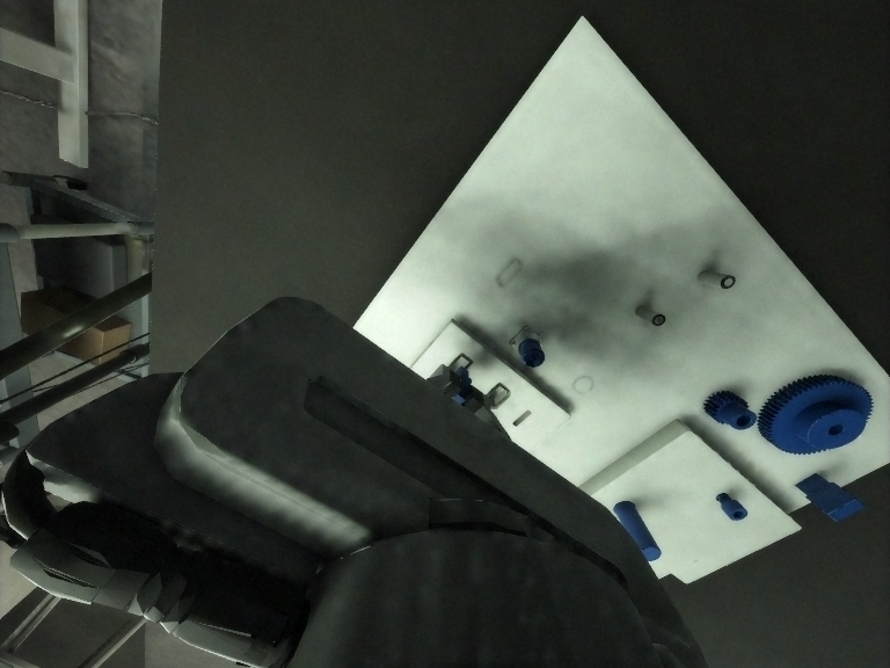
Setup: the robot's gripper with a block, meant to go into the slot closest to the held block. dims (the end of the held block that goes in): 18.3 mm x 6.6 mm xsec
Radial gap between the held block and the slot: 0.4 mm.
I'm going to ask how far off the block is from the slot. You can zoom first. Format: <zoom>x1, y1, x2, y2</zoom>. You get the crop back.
<zoom>420, 320, 540, 440</zoom>
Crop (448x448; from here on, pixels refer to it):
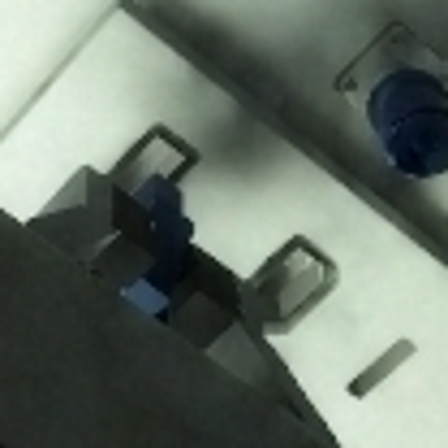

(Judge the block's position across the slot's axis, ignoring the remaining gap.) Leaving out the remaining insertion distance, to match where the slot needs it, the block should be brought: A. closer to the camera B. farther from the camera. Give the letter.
A

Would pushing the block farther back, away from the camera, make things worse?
Yes

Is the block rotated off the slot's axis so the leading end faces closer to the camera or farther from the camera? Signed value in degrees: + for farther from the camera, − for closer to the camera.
-4

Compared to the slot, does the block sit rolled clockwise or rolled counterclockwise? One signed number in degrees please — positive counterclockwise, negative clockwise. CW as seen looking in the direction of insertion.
-1

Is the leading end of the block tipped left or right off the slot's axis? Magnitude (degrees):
1 degree right

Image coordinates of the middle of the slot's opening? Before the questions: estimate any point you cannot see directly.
(139, 181)

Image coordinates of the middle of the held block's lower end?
(137, 212)

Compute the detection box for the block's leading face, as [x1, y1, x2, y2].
[92, 171, 183, 252]

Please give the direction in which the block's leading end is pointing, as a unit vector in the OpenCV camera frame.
[0.07, -0.43, 0.90]

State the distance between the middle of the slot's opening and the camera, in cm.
21.1 cm

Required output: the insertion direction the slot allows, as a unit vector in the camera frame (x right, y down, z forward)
[0.06, -0.37, 0.93]

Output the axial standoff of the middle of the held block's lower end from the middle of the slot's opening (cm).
0.82

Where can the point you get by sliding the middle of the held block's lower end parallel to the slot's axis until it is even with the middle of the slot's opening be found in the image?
(138, 191)
